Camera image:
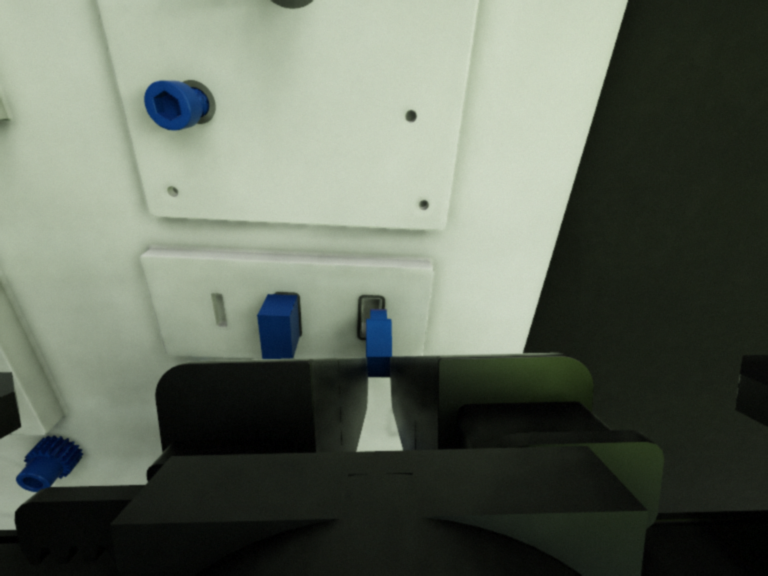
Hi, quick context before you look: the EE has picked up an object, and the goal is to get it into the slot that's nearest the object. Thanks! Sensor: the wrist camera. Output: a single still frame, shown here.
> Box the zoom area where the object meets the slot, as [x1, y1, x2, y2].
[330, 280, 430, 380]
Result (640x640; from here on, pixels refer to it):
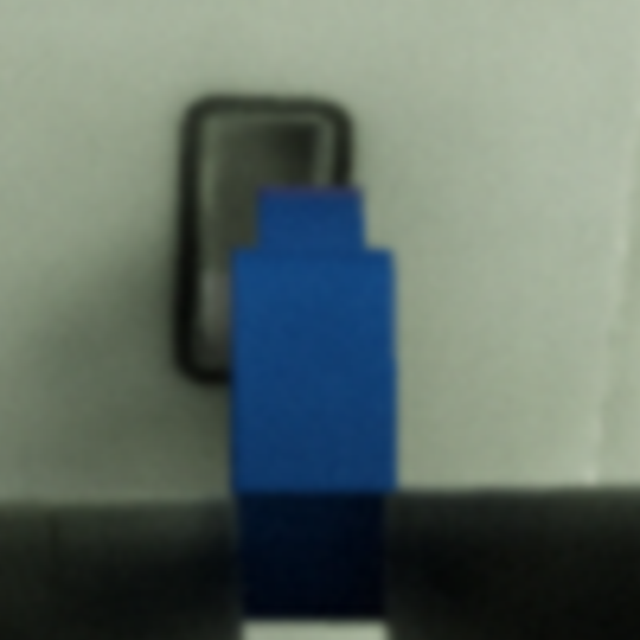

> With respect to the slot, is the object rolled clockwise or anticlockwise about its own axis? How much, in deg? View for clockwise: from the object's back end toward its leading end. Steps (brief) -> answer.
Across its leading end, its midline runs from (256, 303) to (357, 304)
Matched to the slot, that would run from (256, 302) to (357, 305)
So it's rolled about 2° anticlockwise
So: 2° anticlockwise

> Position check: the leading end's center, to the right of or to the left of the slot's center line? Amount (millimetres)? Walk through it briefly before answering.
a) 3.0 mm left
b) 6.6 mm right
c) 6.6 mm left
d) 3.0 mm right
Leading end at (307, 304), slot at (261, 246)
Gap along the axis ≈ 4.4 mm
Pushed straight in, it lands at (306, 267)
Its miss has a component of 45.1 px to the right
Scale that way ≈ 14.81 px/mm
Offset = 45.1 / 14.81 = 3.0 mm
So: d

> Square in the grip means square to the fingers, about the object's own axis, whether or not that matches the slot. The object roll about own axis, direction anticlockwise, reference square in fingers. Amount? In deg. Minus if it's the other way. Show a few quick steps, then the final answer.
Across its leading end, its midline runs from (256, 303) to (357, 304)
Square in the fingers, that would run from (256, 305) to (357, 302)
So it's rolled about 3° clockwise
So: -3

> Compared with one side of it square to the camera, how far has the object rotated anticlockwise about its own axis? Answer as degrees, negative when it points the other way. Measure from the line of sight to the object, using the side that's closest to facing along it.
-2

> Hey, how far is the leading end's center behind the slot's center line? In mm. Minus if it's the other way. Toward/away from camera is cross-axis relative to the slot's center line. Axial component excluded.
1.6

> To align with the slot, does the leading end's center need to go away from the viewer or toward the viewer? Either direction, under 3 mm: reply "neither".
neither
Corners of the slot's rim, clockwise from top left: (209, 119), (325, 124), (310, 367), (200, 363)
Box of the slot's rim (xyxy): [200, 119, 325, 367]
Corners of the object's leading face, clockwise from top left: (257, 185), (362, 186), (353, 416), (254, 415)
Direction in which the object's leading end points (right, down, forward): [-0.03, -0.47, 0.88]
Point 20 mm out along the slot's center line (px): (258, 430)
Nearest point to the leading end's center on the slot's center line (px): (260, 283)
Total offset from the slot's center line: 3.5 mm
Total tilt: 1°
